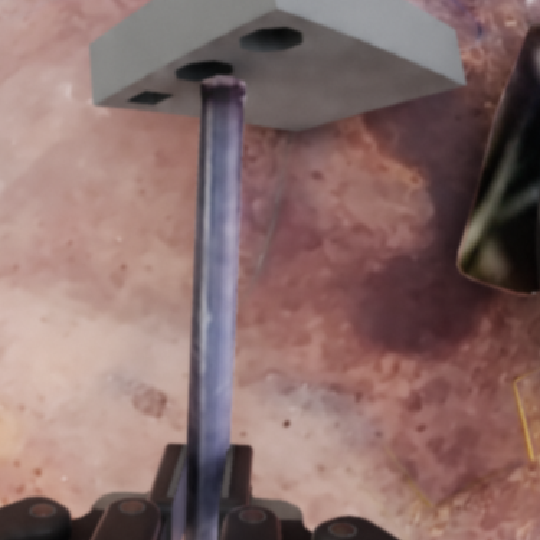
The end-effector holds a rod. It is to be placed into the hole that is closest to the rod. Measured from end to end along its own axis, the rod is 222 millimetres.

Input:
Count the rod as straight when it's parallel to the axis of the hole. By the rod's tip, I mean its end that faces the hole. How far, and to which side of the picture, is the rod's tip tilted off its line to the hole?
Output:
8° to the right

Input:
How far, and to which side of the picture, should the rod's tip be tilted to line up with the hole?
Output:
8° to the left

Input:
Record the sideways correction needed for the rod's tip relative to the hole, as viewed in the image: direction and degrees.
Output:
Left, 8°

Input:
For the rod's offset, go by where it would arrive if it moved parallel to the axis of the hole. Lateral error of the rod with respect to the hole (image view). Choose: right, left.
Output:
Right

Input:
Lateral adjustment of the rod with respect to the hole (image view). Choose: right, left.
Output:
Left
